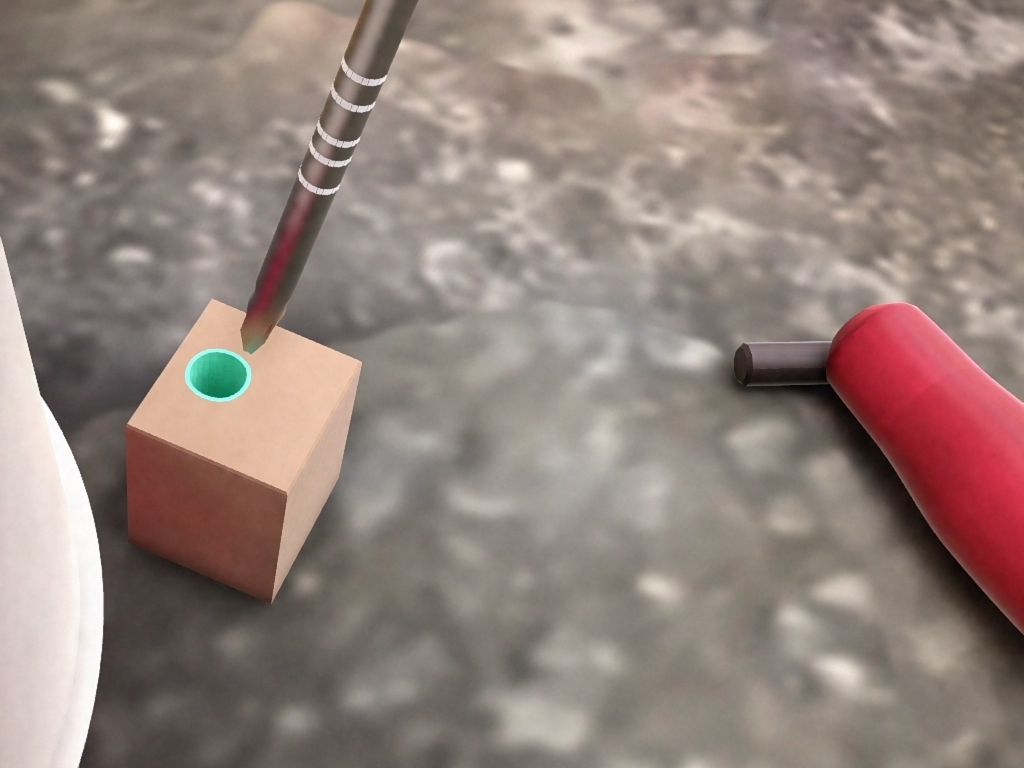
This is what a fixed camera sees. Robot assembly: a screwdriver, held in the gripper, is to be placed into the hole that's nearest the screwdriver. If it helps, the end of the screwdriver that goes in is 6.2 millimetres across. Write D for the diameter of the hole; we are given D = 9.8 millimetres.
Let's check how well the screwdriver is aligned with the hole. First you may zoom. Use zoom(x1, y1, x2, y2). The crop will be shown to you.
zoom(160, 270, 370, 480)
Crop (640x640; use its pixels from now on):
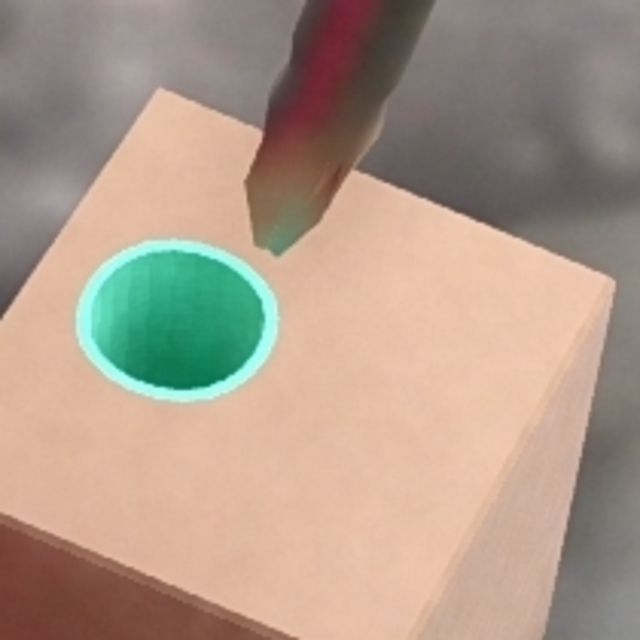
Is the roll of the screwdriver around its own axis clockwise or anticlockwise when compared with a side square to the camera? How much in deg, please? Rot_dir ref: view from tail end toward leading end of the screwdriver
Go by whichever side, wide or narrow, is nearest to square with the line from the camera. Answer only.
7° clockwise
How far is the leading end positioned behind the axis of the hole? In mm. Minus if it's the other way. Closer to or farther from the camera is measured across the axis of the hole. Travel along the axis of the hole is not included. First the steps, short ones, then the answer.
Leading end at (269, 249), hole at (177, 319)
Gap along the axis ≈ 9.4 mm
Pushed straight in, it lands at (260, 346)
Its miss has a component of 21.0 px toward the viewer
Scale that way ≈ 14.18 px/mm
Offset = 21.0 / 14.18 = 1.5 mm
=> -1.5
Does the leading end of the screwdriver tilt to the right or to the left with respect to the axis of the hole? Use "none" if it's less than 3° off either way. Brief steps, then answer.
Leading end at (269, 249)
10 mm back along its center line: (312, 142)
If it were straight, that would be at (279, 138)
The difference has a component of 33.6 px to the right
At about 18.92 px/mm, that's 33.6 / 18.92 = 1.8 mm
Its tail end leans asin(1.8 / 10) = 10° that way, so its leading end points to the left
=> left
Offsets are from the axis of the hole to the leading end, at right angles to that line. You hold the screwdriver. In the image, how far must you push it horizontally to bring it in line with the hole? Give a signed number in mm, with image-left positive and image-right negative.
+4.7 mm
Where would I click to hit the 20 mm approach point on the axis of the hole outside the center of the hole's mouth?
(191, 102)
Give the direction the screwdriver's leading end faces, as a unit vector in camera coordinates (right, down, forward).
[-0.38, 0.56, 0.74]
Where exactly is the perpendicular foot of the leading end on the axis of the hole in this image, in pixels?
(183, 220)
